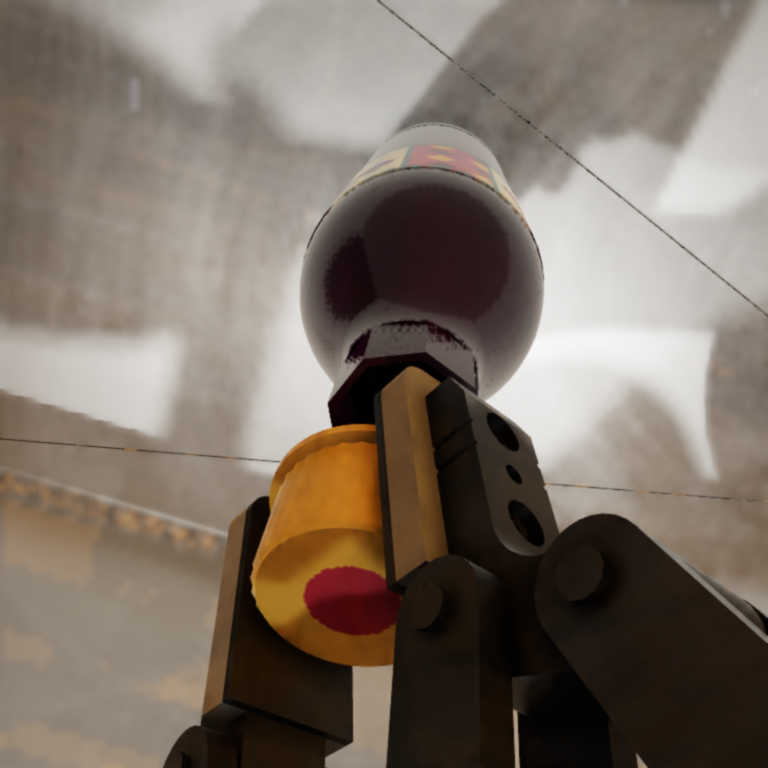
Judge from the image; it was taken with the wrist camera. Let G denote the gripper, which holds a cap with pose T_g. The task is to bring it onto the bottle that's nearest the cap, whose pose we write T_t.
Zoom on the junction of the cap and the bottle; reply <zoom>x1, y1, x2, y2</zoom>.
<zoom>190, 290, 580, 680</zoom>
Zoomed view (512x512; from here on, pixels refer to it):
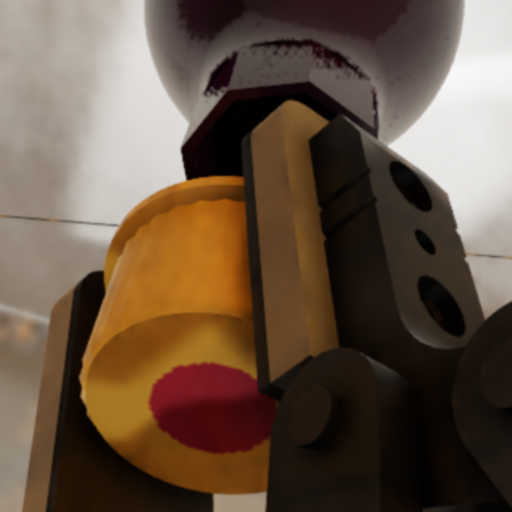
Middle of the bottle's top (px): (281, 176)
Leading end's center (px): (237, 284)
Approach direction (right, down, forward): [0.08, -0.40, 0.91]
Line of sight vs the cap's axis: 42°
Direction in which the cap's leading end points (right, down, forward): [0.11, -0.53, 0.84]
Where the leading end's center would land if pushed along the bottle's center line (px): (242, 254)
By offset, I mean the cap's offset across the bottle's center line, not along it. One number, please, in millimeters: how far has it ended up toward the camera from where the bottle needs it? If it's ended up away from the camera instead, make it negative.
-12 mm
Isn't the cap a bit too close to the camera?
No
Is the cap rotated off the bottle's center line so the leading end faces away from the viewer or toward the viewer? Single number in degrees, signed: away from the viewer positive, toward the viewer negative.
-9
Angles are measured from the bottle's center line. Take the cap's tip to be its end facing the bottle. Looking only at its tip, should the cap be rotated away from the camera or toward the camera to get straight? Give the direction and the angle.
Away from the camera, 9°
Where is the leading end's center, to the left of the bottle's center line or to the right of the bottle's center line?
Left
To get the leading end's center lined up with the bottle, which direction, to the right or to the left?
Right
